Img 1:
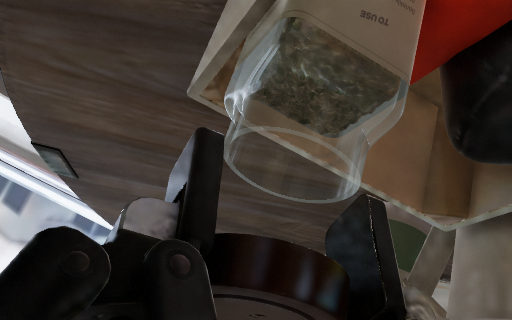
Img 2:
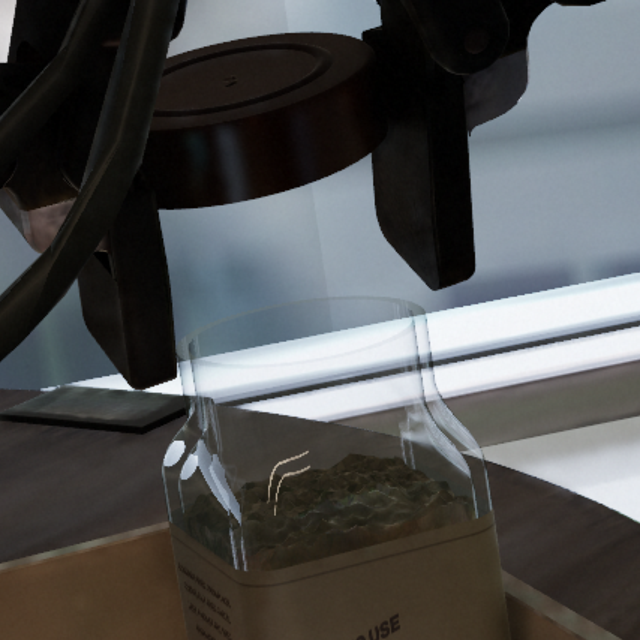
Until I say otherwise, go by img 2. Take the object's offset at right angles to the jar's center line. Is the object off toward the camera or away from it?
away
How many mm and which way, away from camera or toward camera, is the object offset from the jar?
3.8 mm away from the camera.
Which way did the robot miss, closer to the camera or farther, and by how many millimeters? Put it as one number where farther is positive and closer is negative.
+3.8 mm
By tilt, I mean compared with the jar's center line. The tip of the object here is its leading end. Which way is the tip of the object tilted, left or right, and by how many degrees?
Right, 4 degrees
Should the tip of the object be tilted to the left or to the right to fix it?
The tip should be tilted to the left.
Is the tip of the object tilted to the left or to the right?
The tip is tilted to the right.
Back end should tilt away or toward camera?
away
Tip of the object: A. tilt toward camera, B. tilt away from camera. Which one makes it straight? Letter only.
A
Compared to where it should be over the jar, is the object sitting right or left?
left
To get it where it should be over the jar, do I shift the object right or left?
right
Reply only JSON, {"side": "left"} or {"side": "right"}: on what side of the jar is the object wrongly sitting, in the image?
{"side": "left"}
